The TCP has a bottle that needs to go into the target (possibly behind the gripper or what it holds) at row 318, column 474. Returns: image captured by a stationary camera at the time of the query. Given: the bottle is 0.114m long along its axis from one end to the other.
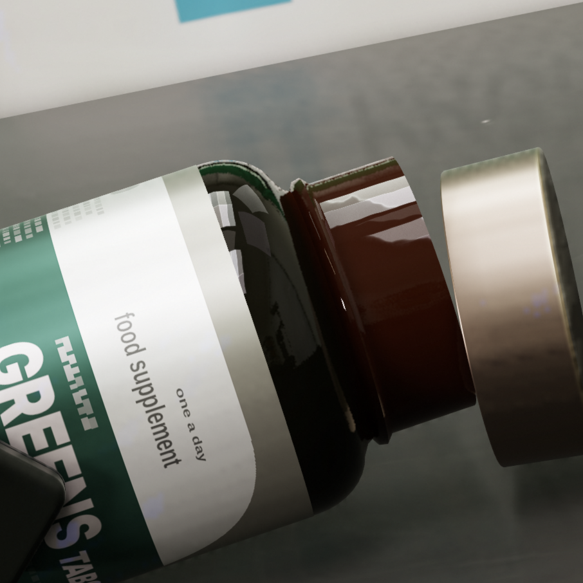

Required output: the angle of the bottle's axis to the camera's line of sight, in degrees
85 degrees
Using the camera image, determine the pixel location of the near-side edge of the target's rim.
(460, 322)
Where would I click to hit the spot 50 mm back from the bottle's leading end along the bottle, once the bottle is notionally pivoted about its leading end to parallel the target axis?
(153, 338)
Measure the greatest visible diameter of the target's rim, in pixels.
296 px
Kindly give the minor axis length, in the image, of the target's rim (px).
26 px
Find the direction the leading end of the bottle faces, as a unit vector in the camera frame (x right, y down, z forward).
[0.94, -0.32, 0.08]
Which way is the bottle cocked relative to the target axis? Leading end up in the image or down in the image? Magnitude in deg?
Up, 7 degrees
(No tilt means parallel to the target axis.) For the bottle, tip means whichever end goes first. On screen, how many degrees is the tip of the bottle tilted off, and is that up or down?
7°, up
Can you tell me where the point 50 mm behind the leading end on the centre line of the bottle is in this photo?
(156, 373)
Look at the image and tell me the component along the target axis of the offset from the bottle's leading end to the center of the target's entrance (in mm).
5.5 mm
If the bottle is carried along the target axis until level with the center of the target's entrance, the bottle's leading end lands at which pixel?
(463, 274)
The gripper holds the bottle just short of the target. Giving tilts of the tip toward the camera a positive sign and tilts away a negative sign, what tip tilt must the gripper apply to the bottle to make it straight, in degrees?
+11°
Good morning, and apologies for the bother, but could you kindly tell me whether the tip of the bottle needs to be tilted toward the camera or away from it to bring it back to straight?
Toward
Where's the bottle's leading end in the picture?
(432, 281)
